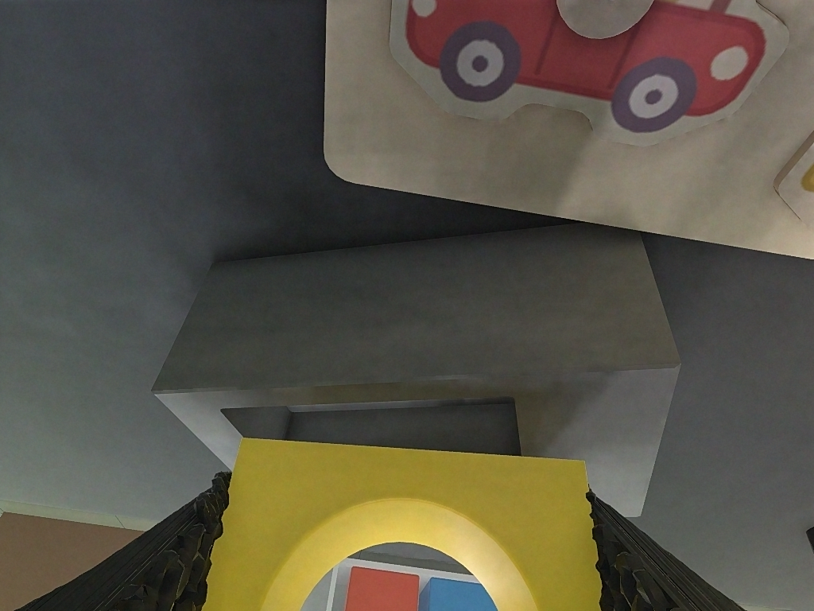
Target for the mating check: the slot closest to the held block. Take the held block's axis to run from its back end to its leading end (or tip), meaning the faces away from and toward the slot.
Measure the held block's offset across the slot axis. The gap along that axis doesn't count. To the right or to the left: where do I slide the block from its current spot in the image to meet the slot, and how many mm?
To the left, 7.5 mm
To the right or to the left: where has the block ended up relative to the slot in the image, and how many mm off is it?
To the right, 7.5 mm
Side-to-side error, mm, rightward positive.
7.5 mm
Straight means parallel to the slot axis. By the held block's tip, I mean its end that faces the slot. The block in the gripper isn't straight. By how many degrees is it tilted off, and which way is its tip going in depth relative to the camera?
5°, tip toward the camera
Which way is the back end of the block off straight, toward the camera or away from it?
Away from the camera, by 5°.
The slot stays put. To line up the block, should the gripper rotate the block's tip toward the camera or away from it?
Rotate the tip 5° away from the camera.
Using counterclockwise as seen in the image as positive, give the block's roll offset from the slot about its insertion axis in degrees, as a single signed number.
-14
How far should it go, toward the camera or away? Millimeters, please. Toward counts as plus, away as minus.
-5.8 mm
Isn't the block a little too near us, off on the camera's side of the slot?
Yes
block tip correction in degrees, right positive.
2
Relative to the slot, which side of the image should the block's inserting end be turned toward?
Right
